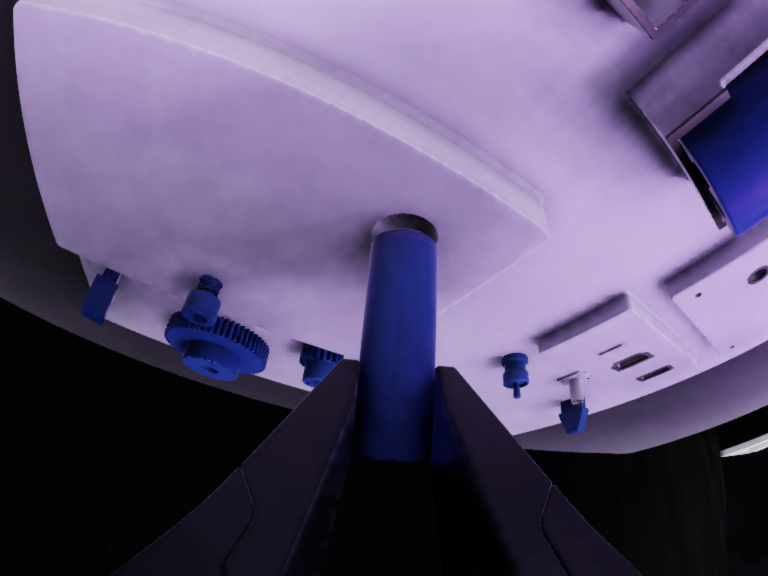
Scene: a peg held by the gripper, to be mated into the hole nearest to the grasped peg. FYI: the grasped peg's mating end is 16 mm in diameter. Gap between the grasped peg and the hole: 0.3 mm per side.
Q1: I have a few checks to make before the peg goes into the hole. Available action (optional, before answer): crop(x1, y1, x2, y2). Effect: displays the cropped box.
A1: crop(260, 160, 600, 500)
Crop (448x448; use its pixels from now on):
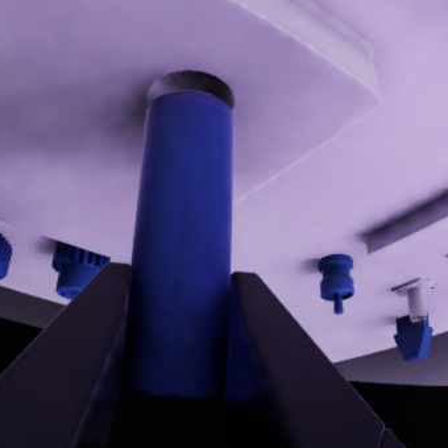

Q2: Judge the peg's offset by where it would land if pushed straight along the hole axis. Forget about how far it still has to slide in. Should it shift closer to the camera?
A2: No

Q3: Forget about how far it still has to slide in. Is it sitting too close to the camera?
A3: Yes

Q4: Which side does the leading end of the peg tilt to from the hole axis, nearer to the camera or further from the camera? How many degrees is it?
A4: 8.0 degrees nearer

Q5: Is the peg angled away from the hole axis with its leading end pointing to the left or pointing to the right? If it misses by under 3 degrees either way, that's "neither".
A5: neither

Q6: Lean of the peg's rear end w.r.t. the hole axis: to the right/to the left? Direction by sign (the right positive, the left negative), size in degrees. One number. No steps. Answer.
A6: 0.6
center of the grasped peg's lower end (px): (190, 113)
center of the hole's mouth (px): (190, 102)
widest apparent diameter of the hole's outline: 86 px
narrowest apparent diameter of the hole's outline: 58 px
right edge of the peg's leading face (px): (233, 116)
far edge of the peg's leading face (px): (188, 135)
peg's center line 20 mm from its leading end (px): (183, 215)
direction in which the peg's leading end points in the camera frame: [0.08, -0.89, 0.44]
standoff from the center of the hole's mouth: 5 mm
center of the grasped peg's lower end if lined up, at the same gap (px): (189, 122)
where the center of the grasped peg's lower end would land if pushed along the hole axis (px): (191, 93)
